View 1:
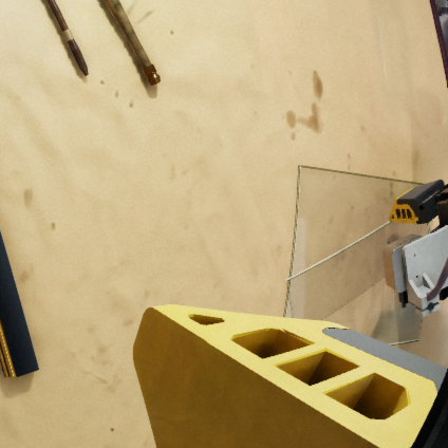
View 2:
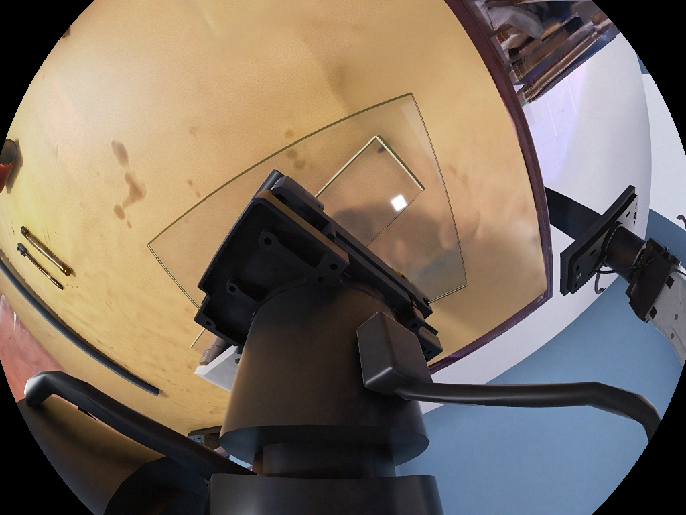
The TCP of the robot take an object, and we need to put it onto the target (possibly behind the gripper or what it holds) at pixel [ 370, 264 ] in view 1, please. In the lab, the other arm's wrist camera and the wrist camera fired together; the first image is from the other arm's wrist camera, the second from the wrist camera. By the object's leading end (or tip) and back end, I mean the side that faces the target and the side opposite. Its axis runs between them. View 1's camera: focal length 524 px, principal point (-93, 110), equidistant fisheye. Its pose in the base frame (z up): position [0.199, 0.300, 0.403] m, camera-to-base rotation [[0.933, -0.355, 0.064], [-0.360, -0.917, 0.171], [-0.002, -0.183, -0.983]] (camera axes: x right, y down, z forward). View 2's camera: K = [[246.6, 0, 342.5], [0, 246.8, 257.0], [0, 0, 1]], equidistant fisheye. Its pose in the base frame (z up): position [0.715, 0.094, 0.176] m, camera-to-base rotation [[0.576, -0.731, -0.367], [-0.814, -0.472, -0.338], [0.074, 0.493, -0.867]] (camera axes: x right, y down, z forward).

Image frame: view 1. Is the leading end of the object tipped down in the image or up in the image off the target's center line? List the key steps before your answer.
Leading end at (370, 261)
10 mm back along its center line: (377, 260)
If it were straight, that would be at (377, 261)
The difference has a component of 0.5 px up in the image
At about 1.01 px/mm, that's 0.5 / 1.01 = 0.5 mm
Its back end leans asin(0.5 / 10) = 3° that way, so its leading end points down in the image
Final answer: down
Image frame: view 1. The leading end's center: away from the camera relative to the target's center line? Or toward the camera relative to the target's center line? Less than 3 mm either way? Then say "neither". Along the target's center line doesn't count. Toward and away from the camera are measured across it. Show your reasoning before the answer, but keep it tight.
View 1: leading end at (370, 261), target at (370, 264)
View 2: leading end at (280, 286), target at (308, 267)
Let g be the gap along the axis, d the offset away from view 1's camera, and s the offset downward in view 1
s ≈ -3.1 mm
In view 1 it looks -1.0 mm out along the axis: 0.77 g + 0.63 d = -1.0
In view 2 it looks 17.1 mm out along the axis: 0.53 g - 0.45 d + 0.72 s = 17.1
Solving: g = 17.2 mm, d = -22.7 mm
Final answer: toward
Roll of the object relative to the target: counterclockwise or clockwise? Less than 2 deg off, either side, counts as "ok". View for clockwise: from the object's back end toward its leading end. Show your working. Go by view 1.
Across its leading end, its midline runs from (366, 234) to (373, 286)
Matched to the target, that would run from (371, 233) to (368, 288)
So it's rolled about 20° counterclockwise
Final answer: counterclockwise
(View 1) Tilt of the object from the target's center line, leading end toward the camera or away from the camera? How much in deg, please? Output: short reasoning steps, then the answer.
If it were straight, the object would be seen about 51° from end-on
It's seen about 53° from end-on
Its back end leans 53 - 51 = 2° away from the camera, so its leading end points toward the camera
Final answer: toward, 2 deg
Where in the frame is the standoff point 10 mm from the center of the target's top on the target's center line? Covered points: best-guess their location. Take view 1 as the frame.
(377, 264)
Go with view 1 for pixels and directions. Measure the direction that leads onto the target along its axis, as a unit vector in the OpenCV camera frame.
[0.00, 0.18, 0.98]
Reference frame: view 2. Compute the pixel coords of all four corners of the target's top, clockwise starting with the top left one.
(146, 244), (411, 91), (467, 285), (257, 366)
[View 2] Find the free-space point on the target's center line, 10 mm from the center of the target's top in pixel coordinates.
(308, 274)
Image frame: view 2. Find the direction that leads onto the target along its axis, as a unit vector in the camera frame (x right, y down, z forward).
[-0.07, -0.49, 0.87]
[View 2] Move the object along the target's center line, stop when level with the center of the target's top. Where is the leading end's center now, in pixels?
(283, 274)
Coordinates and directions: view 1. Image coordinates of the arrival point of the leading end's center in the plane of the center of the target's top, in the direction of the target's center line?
(358, 260)
